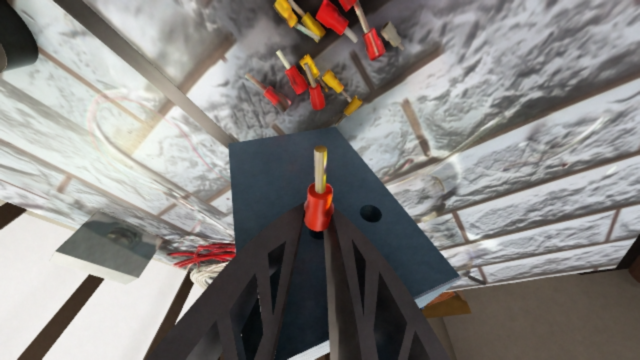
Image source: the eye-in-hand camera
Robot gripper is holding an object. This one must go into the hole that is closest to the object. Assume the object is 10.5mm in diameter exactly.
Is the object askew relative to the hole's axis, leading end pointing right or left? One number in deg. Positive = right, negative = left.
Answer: -1

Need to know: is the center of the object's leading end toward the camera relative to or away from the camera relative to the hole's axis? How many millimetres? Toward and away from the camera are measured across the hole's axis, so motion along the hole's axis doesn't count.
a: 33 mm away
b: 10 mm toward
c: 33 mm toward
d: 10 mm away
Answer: b

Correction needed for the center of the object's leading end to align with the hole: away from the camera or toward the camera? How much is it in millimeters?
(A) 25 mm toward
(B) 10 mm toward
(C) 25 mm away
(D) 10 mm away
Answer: D
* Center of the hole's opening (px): (319, 228)
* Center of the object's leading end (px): (318, 219)
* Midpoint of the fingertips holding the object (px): (319, 200)
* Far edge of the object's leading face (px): (318, 208)
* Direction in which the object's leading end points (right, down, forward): [-0.05, 0.72, 0.69]
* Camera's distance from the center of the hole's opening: 10.1 cm
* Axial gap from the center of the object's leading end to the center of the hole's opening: 21 mm
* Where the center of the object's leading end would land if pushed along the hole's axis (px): (317, 247)
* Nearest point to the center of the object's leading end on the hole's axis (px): (320, 200)
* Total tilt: 1 deg
